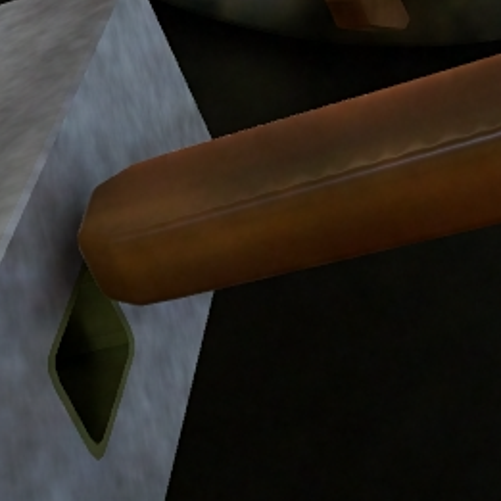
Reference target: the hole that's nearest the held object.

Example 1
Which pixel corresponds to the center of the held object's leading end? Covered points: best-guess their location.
(95, 243)
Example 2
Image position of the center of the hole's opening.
(94, 354)
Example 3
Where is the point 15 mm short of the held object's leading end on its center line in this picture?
(281, 196)
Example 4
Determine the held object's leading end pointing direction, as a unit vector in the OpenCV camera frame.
[-0.93, 0.20, 0.31]
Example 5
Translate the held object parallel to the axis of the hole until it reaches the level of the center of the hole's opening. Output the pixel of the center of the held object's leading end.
(83, 247)
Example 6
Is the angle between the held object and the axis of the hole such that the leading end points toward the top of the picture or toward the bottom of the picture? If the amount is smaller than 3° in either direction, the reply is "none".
none
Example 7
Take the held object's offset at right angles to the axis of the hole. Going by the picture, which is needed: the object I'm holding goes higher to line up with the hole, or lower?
lower
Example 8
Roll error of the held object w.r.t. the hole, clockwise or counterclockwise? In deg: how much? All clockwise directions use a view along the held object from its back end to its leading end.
2° counterclockwise
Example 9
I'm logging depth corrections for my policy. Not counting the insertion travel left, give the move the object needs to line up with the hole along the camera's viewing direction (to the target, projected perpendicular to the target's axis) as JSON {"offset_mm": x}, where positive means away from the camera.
{"offset_mm": -3}
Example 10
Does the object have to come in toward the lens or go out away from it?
in
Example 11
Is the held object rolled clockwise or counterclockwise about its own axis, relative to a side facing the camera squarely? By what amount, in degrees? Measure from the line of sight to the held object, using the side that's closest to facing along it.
32° counterclockwise
